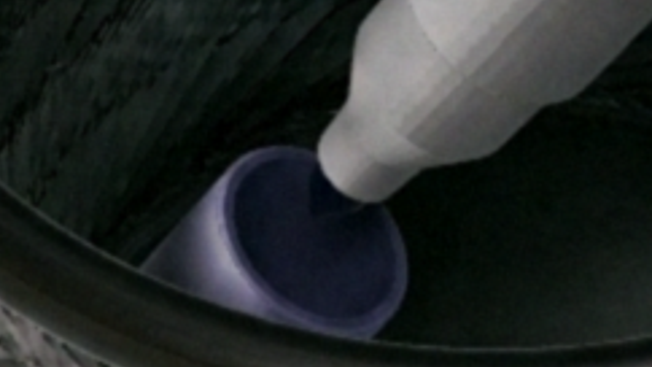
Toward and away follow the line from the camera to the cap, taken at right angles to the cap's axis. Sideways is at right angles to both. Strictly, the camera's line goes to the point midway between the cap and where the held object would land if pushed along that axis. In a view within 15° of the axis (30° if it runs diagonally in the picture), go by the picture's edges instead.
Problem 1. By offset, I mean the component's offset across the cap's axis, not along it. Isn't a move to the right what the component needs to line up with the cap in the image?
Yes

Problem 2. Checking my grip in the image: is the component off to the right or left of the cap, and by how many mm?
Left, 1 mm

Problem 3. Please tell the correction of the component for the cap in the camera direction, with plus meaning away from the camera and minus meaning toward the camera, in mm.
+1 mm

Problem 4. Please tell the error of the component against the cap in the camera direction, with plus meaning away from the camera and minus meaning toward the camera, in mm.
-1 mm

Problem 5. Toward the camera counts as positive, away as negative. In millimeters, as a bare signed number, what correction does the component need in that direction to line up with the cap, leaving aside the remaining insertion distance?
-1
